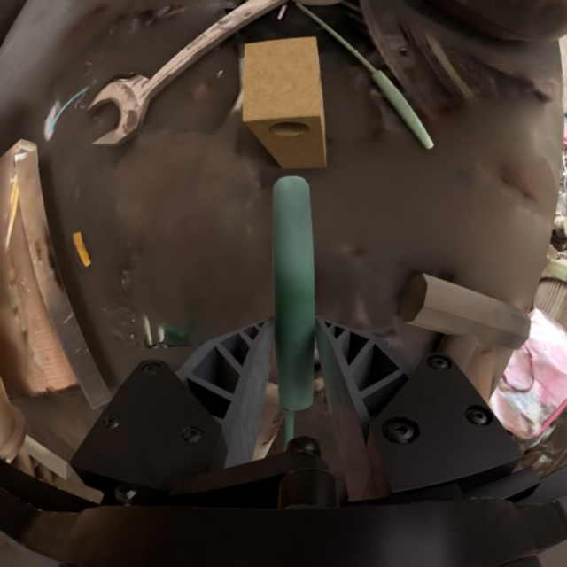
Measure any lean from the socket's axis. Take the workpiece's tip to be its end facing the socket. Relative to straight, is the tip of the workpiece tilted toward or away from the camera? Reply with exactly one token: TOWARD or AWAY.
AWAY
